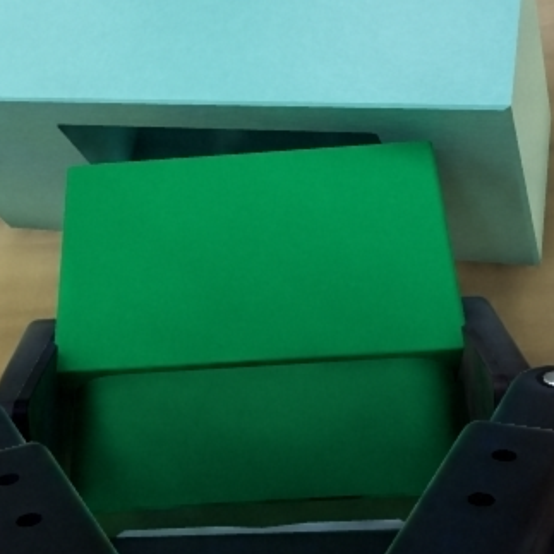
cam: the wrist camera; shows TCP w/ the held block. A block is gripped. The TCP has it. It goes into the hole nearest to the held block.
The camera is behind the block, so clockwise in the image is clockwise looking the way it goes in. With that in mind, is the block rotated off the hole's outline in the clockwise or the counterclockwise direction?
It's rotated off in the clockwise direction.

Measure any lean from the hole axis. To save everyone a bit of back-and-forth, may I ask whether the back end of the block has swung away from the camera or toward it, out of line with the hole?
Toward

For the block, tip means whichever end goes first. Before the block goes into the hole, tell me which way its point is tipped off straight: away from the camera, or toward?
Away

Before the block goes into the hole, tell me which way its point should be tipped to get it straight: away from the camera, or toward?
Toward

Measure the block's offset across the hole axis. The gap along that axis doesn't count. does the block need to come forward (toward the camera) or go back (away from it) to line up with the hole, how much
back, 12.0 mm

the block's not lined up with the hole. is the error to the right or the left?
to the right

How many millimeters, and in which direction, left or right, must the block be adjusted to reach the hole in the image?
5.0 mm, left

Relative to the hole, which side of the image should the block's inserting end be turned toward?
Right
